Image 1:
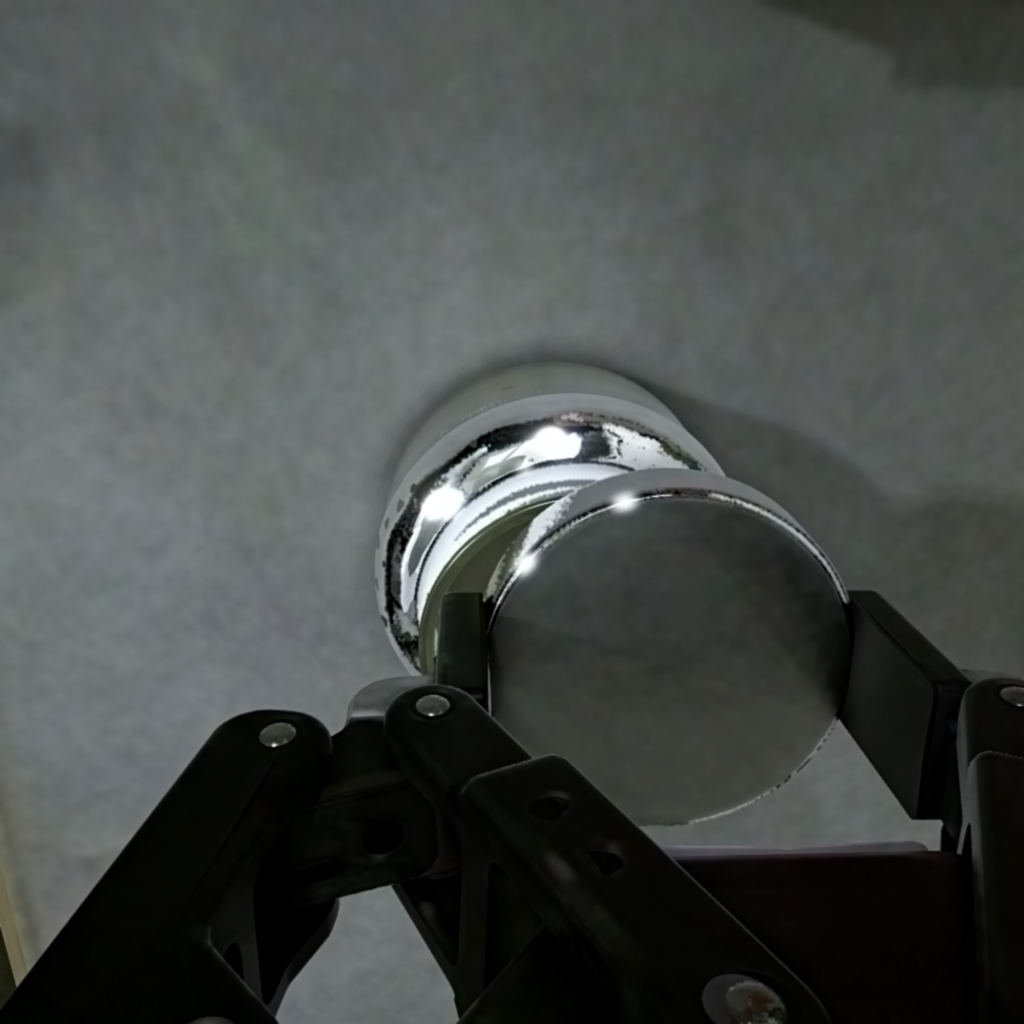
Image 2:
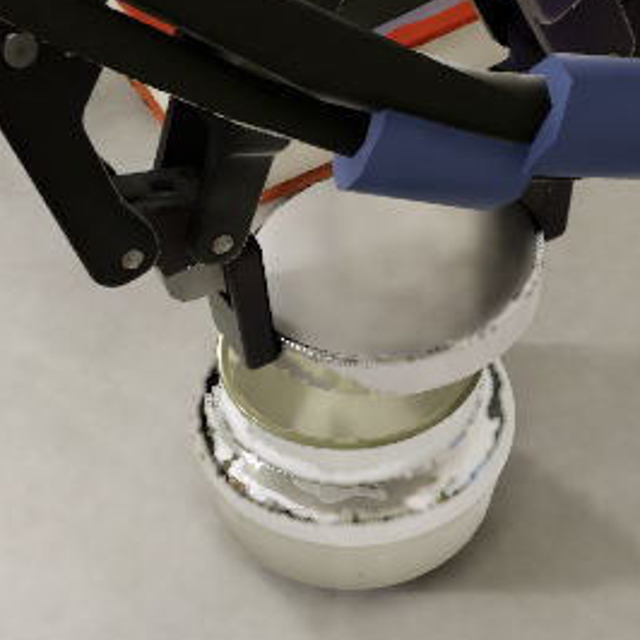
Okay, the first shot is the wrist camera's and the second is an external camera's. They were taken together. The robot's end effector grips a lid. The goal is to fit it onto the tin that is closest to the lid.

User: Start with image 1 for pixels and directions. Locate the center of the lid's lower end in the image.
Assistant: [656, 637]
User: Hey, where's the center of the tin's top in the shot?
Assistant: [582, 647]
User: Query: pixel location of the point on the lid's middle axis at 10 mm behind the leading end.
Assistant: [666, 665]
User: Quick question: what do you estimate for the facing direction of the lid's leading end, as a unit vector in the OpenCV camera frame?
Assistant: [-0.03, -0.33, 0.94]
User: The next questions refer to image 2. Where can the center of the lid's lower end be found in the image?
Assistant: [382, 290]
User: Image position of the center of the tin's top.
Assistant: [344, 341]
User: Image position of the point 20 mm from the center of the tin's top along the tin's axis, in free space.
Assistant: [345, 285]
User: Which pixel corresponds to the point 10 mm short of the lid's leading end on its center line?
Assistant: [381, 260]
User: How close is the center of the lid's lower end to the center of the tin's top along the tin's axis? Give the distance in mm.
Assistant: 6.0 mm
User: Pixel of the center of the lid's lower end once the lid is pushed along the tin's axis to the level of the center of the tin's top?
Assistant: [381, 307]
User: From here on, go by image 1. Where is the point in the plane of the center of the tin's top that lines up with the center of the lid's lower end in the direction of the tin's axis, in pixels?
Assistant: [649, 621]
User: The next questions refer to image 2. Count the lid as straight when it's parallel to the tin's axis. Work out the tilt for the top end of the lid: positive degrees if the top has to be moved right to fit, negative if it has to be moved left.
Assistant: +4°
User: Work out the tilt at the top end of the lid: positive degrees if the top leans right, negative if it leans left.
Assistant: -4°
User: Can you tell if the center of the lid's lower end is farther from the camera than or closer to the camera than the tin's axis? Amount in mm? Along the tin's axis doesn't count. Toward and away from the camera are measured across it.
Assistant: farther, 10.7 mm
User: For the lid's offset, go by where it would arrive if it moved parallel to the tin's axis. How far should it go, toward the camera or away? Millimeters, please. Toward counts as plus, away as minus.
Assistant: +10.7 mm
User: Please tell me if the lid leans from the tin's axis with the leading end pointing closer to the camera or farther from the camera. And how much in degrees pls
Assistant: closer, 2 degrees
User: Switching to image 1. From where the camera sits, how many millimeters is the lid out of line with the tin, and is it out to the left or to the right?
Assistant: 13.3 mm, to the right
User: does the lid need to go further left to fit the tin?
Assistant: yes
